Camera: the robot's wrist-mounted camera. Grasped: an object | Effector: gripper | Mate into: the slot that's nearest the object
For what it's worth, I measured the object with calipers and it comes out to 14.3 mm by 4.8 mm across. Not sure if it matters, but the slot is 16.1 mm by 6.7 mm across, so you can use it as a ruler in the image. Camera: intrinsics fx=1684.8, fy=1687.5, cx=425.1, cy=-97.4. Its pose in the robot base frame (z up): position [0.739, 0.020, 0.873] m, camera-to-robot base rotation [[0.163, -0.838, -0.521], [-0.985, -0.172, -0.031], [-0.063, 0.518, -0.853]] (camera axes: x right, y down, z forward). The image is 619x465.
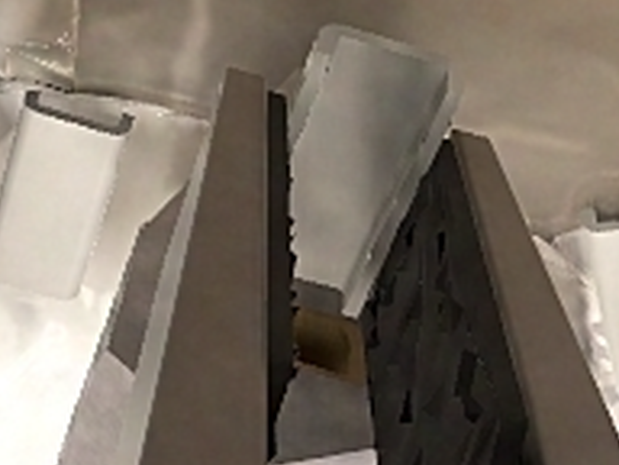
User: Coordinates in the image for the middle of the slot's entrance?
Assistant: (274,328)
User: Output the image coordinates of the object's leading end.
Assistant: (292,282)
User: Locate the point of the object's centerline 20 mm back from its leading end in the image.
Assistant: (353,144)
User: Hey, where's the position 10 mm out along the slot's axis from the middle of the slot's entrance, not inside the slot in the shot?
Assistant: (304,259)
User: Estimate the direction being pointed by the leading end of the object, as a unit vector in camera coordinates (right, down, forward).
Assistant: [-0.33, 0.78, 0.53]
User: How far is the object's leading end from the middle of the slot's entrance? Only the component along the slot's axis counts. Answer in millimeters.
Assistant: 2.8 mm
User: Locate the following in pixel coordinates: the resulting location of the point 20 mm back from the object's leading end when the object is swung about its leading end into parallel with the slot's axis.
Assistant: (354,140)
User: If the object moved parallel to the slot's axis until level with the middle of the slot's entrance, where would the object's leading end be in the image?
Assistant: (284,301)
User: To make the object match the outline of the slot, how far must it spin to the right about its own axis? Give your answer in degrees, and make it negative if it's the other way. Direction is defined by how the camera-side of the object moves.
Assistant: -3
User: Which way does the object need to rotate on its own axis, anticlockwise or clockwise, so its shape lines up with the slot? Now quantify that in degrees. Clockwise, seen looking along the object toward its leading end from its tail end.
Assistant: 3° clockwise
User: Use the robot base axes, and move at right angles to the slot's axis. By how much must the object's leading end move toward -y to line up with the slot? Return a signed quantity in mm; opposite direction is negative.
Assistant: -0.4
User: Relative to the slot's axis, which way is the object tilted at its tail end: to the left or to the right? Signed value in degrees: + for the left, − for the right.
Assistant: 0
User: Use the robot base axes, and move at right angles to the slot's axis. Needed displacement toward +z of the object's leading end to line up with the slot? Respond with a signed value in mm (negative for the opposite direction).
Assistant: 3.9
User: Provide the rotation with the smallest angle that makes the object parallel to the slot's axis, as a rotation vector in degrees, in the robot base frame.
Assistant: [0, 2, 0]
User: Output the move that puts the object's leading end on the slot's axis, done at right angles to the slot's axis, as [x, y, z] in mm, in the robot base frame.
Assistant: [0.1, 0.4, 3.9]
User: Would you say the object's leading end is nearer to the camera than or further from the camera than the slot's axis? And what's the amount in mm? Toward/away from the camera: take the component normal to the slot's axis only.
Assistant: 4.0 mm further
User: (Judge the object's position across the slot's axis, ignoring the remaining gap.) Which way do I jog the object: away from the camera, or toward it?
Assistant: toward
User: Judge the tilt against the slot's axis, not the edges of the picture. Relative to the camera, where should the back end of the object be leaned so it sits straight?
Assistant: Away from the camera
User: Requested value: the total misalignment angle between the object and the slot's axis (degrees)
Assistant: 2
